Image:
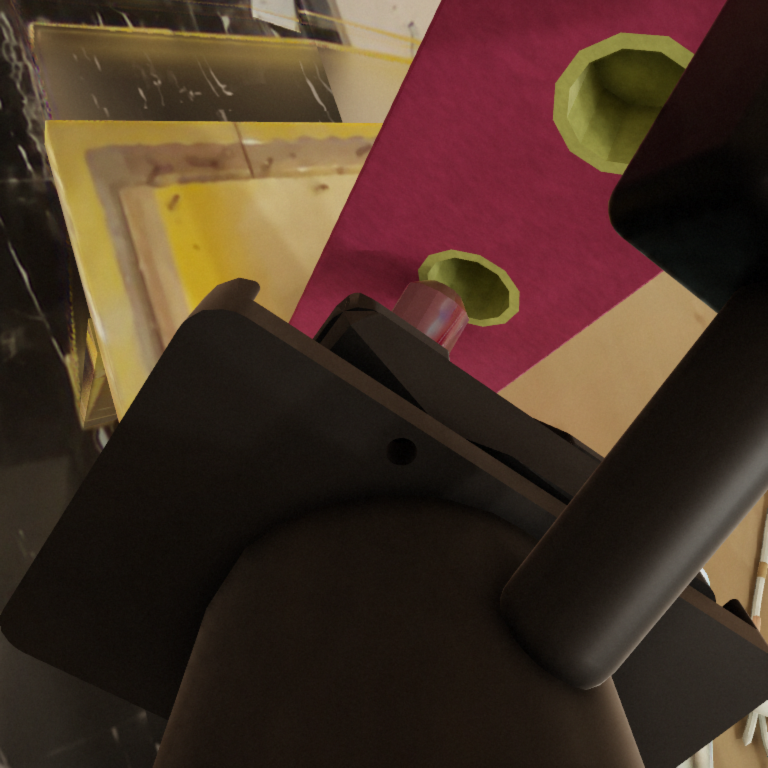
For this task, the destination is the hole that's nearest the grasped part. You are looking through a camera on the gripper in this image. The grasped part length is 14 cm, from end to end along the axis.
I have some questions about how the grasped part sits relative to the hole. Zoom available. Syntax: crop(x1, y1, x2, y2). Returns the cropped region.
crop(300, 140, 530, 370)
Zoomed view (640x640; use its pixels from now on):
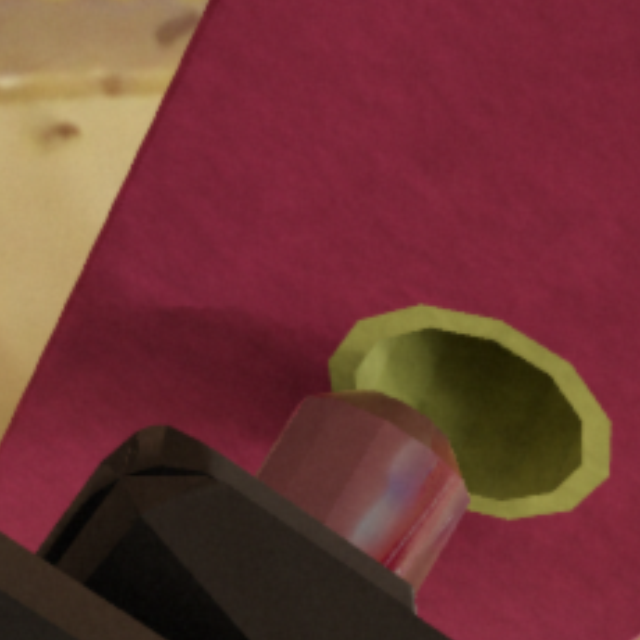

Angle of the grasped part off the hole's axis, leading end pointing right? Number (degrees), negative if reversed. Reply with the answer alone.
+5

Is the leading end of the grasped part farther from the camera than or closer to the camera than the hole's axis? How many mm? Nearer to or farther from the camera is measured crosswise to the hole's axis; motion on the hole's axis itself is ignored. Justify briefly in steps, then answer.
Leading end at x=402, y=421, hole at x=467, y=418
Gap along the axis ≈ 4.5 mm
Pushed straight in, it lands at x=417, y=391
Its miss has a component of 2.5 px closer to the camera
Scale that way ≈ 5.94 px/mm
Offset = 2.5 / 5.94 = 0.4 mm
Final answer: 0.4 mm closer

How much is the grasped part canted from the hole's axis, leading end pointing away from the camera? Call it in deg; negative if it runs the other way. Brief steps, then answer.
If it were straight, the grasped part would be seen about 52° from end-on
It's seen about 72° from end-on
Its back end leans 72 - 52 = 20° farther from the camera, so its leading end points closer to the camera
Final answer: -20
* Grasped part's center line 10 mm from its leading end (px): x=354, y=500
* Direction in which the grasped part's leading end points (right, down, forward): [0.51, -0.85, 0.15]
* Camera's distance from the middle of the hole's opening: 20.4 cm
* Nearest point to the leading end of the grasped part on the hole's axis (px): x=453, y=448
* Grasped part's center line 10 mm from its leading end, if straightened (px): x=367, y=491
